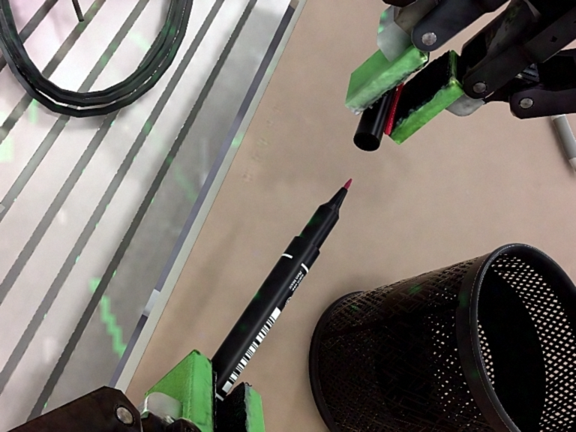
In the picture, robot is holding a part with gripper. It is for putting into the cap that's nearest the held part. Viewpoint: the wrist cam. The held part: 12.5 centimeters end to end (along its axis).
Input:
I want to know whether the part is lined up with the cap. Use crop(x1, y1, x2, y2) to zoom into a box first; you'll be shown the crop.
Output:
crop(290, 120, 450, 280)
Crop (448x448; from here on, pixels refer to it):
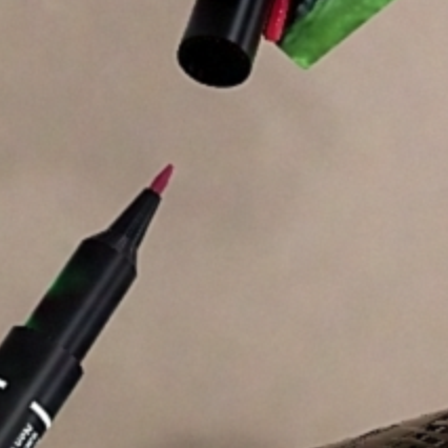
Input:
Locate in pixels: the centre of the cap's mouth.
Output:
(213, 61)
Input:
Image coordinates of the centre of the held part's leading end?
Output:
(172, 165)
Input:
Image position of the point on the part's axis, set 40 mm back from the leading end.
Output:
(8, 409)
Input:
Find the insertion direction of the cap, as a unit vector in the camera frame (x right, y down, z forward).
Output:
[0.31, -0.79, 0.53]
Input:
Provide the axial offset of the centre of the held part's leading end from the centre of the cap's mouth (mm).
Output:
24.0 mm
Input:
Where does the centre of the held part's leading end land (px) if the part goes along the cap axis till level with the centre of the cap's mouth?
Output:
(216, 34)
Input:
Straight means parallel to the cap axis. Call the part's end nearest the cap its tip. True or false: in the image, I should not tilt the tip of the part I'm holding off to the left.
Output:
False
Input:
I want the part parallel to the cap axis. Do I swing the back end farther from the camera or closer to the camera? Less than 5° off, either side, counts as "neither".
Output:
closer
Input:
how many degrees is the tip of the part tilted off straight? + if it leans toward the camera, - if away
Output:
+12°
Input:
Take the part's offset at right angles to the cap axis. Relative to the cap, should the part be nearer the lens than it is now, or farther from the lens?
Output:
Farther
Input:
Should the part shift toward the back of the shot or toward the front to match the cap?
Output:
Toward the back
